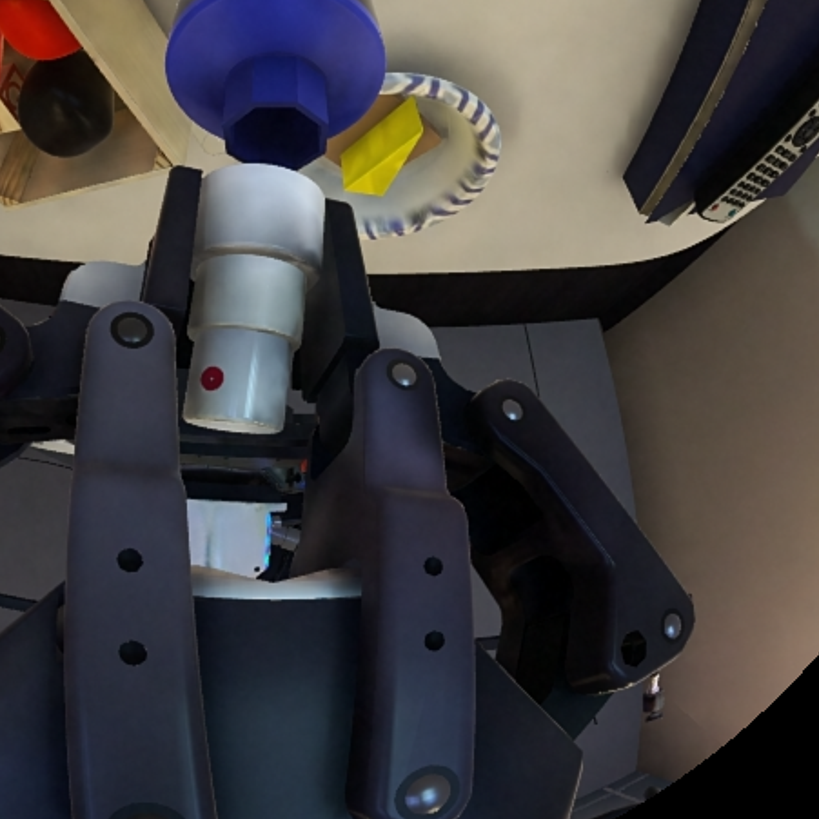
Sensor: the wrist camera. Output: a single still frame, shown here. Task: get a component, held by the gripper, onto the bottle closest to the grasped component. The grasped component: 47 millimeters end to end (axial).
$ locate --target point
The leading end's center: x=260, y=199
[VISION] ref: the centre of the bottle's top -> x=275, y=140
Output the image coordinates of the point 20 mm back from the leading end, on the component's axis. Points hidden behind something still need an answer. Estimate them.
x=250, y=288
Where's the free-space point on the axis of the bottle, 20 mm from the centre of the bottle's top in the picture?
x=275, y=223
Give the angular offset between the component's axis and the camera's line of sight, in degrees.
59
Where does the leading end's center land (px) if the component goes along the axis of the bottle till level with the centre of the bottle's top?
x=261, y=175
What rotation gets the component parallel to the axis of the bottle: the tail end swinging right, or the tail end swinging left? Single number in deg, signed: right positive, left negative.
4
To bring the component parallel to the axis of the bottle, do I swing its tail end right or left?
right
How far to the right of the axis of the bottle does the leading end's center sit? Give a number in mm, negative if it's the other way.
-3.0
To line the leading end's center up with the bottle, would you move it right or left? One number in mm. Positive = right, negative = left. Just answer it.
3.0
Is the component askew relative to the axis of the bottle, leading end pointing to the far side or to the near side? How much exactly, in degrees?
5° to the near side
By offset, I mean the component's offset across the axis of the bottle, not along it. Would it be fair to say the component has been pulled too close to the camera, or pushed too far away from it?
pushed
